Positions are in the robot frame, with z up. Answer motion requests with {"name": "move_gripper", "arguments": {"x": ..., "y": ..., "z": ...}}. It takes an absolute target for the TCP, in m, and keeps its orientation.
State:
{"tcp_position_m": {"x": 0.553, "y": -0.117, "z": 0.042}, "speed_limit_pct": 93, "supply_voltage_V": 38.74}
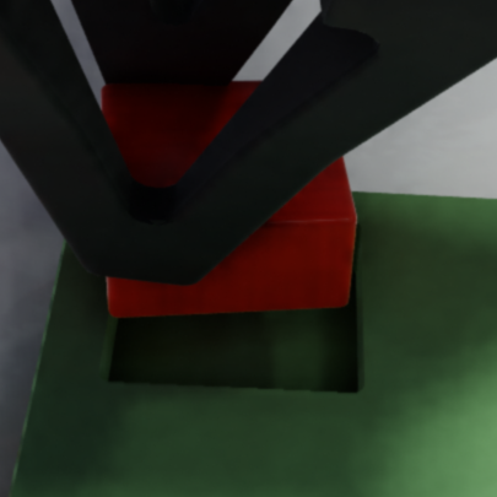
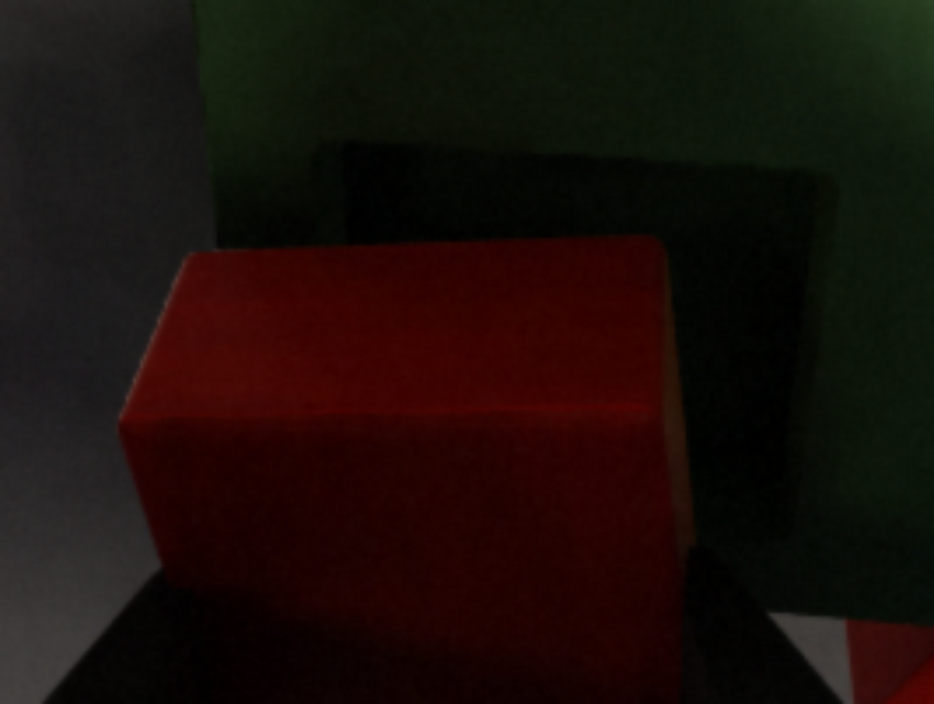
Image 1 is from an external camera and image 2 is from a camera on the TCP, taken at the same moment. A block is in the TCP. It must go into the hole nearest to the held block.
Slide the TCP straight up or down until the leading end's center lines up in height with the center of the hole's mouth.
{"name": "move_gripper", "arguments": {"x": 0.553, "y": -0.117, "z": 0.038}}
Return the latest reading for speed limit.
93%
